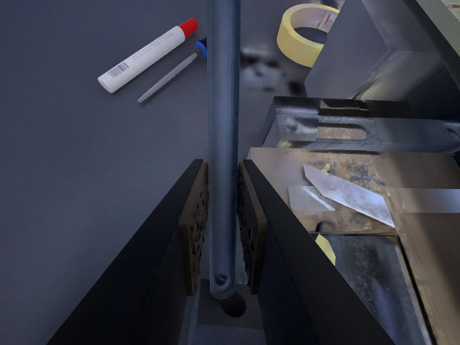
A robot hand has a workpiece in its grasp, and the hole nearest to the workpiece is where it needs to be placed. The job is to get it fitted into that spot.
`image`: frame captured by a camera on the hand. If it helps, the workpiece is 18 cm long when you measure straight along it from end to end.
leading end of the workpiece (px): (222, 287)
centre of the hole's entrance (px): (232, 302)
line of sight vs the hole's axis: 44.5°
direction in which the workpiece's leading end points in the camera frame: [-0.01, 0.98, 0.18]
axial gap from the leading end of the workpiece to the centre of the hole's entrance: 3.6 mm
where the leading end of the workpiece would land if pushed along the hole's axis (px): (220, 293)
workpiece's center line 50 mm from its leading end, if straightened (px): (246, 203)

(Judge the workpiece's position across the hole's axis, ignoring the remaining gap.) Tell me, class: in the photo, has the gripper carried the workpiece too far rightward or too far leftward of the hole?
It has carried it too far leftward.

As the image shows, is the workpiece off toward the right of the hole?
No

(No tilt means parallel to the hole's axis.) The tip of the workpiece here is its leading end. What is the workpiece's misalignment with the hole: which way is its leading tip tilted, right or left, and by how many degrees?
Right, 12.9 degrees

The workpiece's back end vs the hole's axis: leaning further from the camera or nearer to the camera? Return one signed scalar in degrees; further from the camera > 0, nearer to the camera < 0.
-5.1

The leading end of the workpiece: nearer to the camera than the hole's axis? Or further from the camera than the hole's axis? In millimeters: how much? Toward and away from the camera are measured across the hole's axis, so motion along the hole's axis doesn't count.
further, 2.4 mm

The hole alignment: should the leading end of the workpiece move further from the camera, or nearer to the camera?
nearer
